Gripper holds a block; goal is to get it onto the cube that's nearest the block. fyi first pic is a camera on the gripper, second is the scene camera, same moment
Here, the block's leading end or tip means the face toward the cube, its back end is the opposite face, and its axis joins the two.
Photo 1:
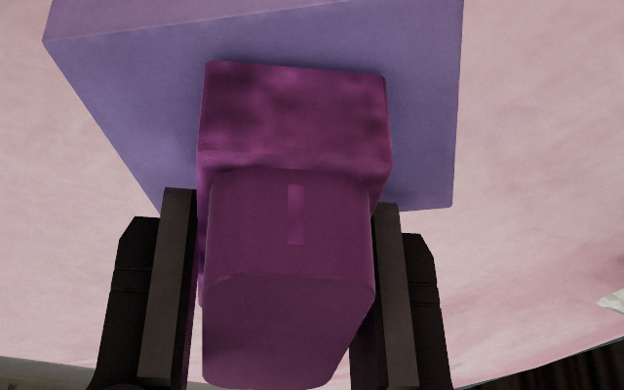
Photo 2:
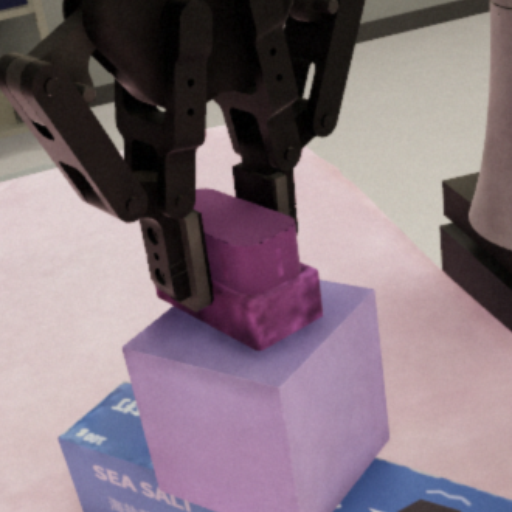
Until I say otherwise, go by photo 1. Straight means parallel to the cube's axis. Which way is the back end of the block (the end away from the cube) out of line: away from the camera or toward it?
Toward it
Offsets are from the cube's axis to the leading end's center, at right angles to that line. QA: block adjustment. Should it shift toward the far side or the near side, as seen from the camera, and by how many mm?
Near side, 6.5 mm
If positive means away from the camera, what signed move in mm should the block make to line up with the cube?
-6.5 mm
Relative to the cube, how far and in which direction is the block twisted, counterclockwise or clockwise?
It's twisted 16.7° clockwise.
